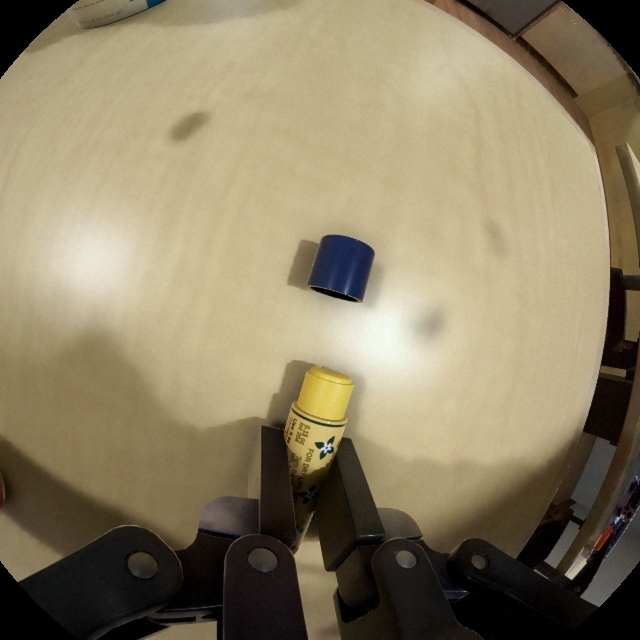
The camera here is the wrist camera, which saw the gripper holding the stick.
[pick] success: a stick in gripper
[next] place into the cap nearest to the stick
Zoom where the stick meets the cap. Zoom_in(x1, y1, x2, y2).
zoom_in(200, 250, 520, 570)
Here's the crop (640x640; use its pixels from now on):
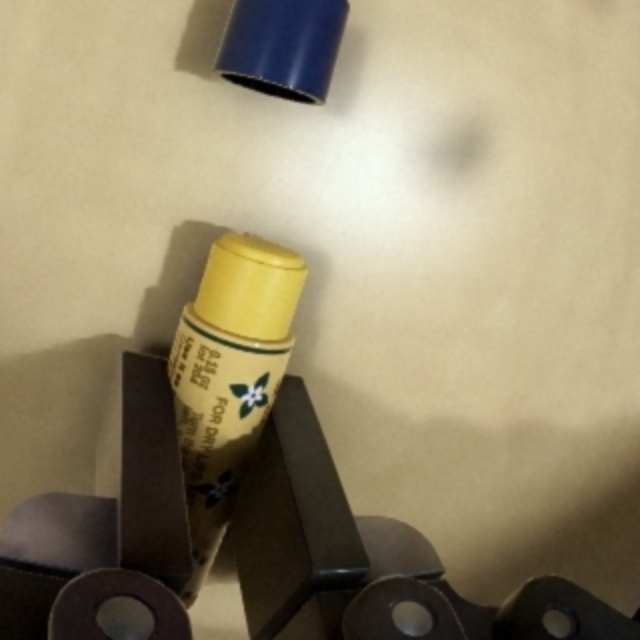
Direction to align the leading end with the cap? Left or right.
left
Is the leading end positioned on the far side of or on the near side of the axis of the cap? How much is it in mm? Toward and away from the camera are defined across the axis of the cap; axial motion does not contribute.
far side, 1.3 mm
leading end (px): [264, 244]
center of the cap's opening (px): [268, 88]
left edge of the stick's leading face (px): [217, 230]
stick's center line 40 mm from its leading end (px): [187, 483]
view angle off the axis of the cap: 83°
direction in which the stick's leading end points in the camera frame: [0.28, -0.96, 0.03]
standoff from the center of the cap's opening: 20.4 mm
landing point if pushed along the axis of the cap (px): [306, 100]
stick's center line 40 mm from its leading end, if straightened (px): [188, 481]
